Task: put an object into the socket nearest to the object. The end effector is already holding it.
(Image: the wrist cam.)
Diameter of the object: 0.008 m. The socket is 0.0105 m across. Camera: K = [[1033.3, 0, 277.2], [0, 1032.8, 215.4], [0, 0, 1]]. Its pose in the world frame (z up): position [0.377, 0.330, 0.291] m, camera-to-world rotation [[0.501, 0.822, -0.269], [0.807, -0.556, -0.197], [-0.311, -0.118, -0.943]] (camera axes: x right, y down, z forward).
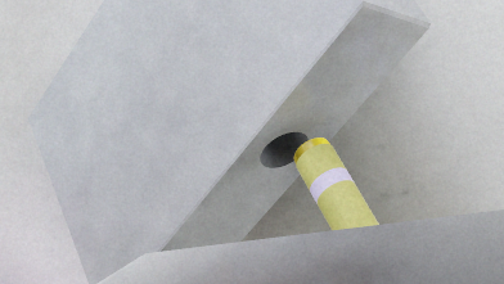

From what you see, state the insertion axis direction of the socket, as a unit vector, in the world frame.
[-0.96, 0.02, -0.27]
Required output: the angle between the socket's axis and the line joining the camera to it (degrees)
56°
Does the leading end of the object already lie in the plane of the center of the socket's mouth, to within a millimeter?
no
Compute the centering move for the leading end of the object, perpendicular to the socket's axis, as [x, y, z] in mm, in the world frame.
[0.7, -5.1, -2.8]
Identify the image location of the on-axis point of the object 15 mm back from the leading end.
(345, 209)
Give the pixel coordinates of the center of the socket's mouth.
(284, 150)
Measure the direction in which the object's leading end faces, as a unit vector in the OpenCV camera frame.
[-0.41, -0.77, 0.48]
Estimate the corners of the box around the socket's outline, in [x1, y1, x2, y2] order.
[260, 132, 308, 168]
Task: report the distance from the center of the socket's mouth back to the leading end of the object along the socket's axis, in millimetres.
5 mm
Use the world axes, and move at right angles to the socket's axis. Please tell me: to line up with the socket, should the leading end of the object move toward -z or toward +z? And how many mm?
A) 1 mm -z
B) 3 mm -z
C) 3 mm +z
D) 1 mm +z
B
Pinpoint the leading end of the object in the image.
(310, 149)
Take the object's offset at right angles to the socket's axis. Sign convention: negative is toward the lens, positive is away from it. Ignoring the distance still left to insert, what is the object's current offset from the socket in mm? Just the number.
-4
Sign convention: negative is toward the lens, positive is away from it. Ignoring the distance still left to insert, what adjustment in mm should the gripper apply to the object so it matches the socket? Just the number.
4
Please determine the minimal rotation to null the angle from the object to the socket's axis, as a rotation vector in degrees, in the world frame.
[0, -2, -1]
